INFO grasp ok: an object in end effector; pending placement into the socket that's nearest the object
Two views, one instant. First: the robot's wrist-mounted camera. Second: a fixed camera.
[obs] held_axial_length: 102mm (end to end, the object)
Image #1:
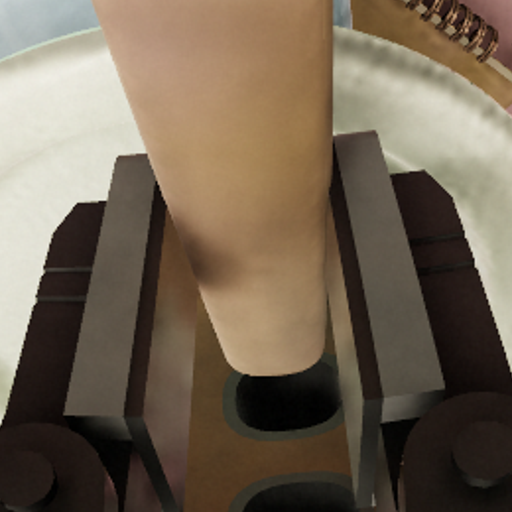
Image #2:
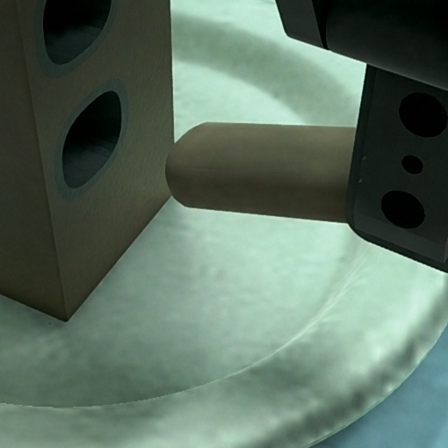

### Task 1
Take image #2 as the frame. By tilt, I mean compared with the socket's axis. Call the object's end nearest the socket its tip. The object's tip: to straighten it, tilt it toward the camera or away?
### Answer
Toward, by 16°.
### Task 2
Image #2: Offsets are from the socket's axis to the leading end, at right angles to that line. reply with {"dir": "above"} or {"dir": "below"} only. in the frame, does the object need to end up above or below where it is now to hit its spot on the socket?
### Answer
{"dir": "below"}
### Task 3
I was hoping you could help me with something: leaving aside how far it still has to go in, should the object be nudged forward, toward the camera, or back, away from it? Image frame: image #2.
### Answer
back
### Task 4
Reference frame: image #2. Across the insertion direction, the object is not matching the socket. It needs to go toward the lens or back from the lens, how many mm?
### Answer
Back from the lens, 1 mm.
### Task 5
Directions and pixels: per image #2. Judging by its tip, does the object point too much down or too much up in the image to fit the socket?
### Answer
down
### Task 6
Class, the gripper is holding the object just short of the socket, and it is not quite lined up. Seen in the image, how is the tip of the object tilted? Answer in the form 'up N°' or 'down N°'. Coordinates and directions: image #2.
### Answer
down 12°
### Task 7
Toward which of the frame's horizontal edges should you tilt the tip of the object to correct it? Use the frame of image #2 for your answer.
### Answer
Toward the top edge
